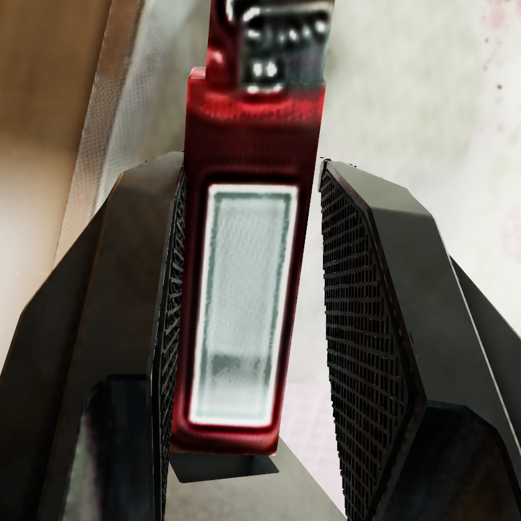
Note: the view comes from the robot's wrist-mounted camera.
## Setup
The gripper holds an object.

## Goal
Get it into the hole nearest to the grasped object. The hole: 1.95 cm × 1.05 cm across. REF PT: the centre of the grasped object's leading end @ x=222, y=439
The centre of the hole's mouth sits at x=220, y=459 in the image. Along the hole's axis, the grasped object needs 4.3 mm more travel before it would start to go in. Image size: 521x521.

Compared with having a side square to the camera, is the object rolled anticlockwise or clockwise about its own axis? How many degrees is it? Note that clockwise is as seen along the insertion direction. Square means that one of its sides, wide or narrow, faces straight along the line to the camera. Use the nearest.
anticlockwise, 2.9°

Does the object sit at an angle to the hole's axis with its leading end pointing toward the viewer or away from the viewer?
away

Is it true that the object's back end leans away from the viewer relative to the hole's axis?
no

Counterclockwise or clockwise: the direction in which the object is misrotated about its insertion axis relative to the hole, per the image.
clockwise

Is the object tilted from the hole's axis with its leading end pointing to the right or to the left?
right

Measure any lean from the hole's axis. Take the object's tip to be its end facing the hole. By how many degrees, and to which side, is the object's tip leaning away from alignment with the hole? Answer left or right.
3.8 degrees, right

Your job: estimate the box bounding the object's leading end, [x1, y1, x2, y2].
[167, 416, 276, 463]

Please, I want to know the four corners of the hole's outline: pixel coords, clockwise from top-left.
x=161, y=446, x=255, y=438, x=281, y=472, x=180, y=483

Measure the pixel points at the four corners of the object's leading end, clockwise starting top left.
x=172, y=416, x=272, y=424, x=276, y=463, x=167, y=455

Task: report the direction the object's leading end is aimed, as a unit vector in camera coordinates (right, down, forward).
[-0.03, 0.93, 0.38]

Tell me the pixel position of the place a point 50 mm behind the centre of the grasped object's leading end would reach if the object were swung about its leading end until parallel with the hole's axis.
x=266, y=168

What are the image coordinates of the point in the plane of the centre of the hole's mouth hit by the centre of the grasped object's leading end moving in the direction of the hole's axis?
x=218, y=460

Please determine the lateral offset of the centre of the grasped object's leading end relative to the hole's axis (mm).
0.5 mm
